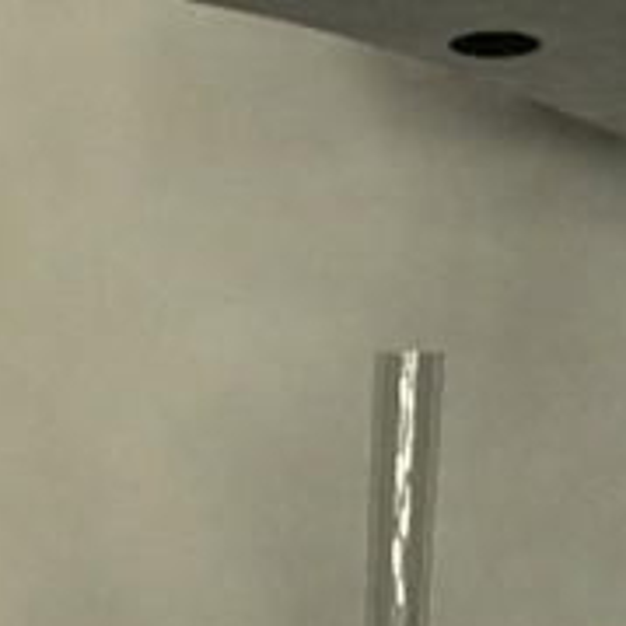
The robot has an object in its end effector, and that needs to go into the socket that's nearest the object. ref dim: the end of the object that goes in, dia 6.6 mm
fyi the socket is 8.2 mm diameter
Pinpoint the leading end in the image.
(410, 351)
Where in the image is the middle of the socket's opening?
(495, 44)
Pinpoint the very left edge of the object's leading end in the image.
(373, 350)
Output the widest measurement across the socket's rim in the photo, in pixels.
95 px
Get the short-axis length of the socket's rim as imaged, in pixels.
28 px
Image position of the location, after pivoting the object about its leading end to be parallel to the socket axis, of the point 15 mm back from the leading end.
(415, 508)
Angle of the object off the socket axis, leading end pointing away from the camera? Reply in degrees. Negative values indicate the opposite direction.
-3
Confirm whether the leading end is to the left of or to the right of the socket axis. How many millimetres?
left, 8 mm
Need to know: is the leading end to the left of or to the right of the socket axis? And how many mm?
left, 8 mm
